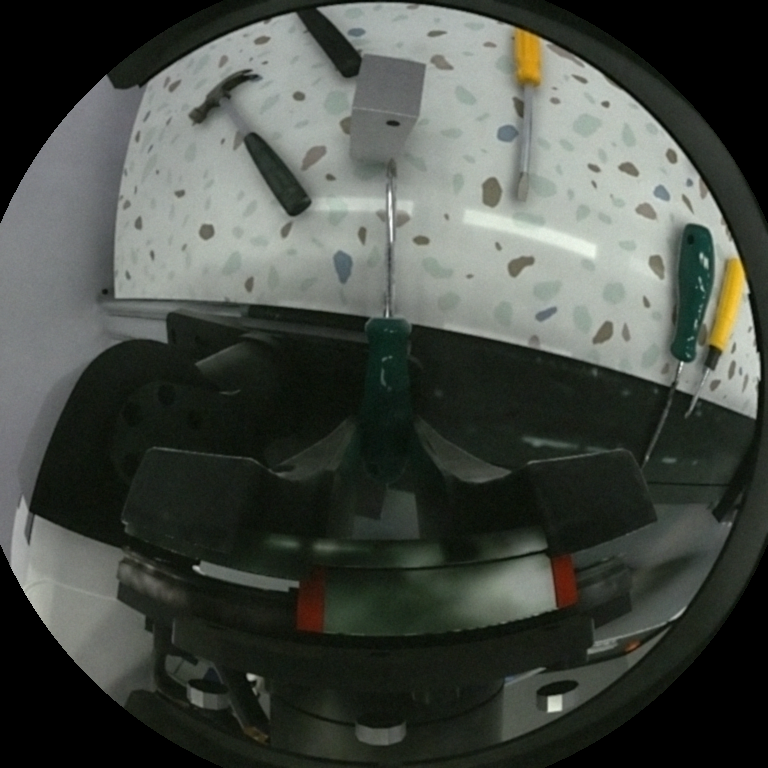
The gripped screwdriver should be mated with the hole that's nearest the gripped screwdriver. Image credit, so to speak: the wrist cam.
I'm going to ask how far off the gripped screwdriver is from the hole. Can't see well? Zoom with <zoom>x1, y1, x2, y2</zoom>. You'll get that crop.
<zoom>320, 100, 460, 240</zoom>
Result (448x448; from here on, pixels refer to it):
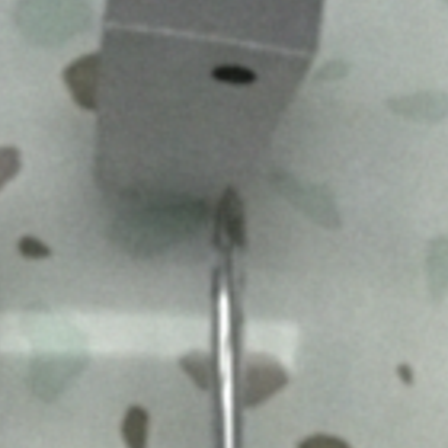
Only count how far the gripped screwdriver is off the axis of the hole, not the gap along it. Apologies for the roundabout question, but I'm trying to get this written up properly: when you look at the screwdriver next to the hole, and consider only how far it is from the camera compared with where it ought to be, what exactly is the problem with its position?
It's too far from the camera
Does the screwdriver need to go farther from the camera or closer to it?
Closer to the camera, by 4 mm.
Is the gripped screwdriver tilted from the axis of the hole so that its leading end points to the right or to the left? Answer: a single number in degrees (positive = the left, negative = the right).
6
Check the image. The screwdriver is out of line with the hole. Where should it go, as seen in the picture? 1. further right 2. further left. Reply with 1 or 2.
2
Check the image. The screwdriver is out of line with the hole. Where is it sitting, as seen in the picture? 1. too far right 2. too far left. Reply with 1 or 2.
1
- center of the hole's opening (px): (233, 75)
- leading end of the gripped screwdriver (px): (230, 186)
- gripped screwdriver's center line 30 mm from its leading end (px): (226, 382)
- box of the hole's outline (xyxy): [209, 64, 257, 85]
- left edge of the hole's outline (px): (209, 72)
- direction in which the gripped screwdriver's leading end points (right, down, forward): [0.02, -0.93, -0.37]
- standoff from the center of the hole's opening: 17 mm
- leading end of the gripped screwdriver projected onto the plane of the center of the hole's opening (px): (245, 88)
